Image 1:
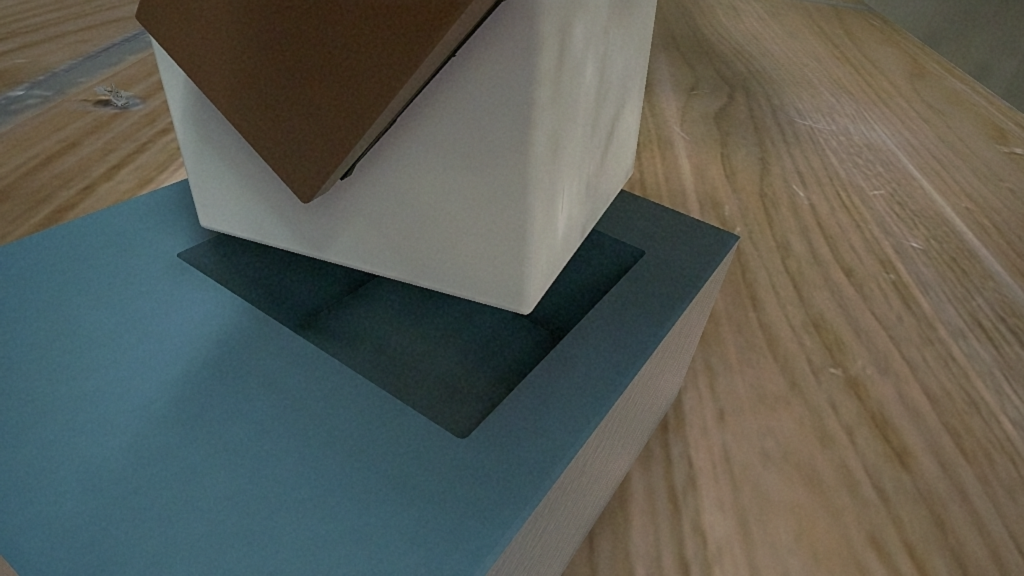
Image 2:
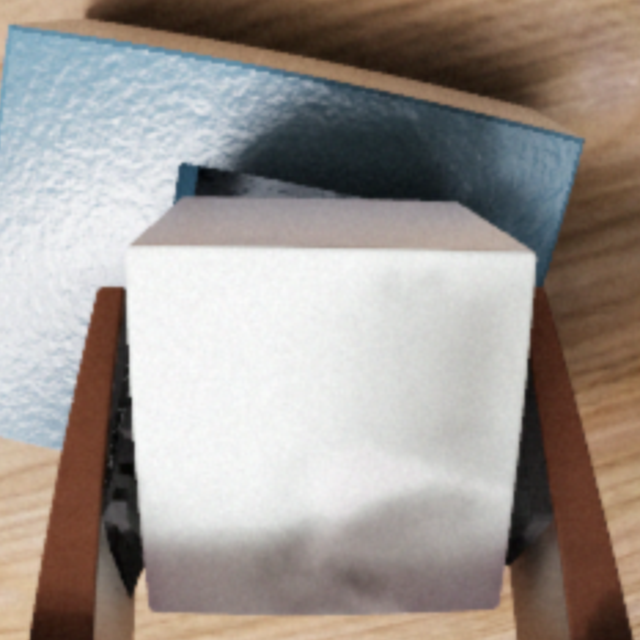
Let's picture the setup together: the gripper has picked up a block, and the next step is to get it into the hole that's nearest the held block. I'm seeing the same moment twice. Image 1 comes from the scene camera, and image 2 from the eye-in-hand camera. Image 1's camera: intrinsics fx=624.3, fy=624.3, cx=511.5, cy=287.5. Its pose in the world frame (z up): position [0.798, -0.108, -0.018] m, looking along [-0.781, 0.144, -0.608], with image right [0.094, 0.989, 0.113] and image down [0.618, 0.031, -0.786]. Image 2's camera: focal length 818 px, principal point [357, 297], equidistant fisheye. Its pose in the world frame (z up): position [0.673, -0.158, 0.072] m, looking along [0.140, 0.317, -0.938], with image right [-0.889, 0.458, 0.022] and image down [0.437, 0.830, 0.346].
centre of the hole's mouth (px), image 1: [428, 253]
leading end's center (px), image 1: [439, 198]
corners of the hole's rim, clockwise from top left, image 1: [173, 254], [409, 148], [647, 251], [463, 441]
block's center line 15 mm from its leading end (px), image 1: [436, 110]
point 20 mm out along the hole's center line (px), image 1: [433, 144]
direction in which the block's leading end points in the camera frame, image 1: [-0.03, 0.84, 0.54]
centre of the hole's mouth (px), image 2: [293, 327]
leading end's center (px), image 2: [317, 339]
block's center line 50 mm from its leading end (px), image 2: [328, 447]
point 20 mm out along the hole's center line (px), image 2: [288, 370]
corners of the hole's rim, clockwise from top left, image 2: [179, 161], [463, 219], [395, 471], [143, 424]
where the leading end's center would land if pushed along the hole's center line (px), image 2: [318, 323]
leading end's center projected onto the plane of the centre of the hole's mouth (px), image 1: [437, 238]
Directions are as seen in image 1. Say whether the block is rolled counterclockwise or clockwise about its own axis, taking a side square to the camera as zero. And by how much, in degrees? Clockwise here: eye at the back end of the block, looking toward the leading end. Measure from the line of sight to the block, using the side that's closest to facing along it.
clockwise, 30°
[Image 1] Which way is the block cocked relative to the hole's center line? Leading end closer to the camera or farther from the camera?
closer
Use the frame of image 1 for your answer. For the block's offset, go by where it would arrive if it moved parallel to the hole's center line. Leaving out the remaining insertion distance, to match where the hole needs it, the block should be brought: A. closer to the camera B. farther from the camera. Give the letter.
A
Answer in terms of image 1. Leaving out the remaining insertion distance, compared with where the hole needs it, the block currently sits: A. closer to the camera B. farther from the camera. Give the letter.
B
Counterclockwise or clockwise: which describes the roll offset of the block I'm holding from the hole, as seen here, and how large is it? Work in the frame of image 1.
Counterclockwise, 10°.
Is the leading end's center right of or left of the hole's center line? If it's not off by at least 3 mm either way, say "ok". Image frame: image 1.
ok
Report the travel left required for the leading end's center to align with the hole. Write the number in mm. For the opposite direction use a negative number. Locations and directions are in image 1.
+1.4
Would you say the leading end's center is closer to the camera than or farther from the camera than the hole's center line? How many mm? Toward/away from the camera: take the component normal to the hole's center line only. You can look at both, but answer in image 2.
closer, 1.4 mm
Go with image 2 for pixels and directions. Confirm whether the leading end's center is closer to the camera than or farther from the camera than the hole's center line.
closer
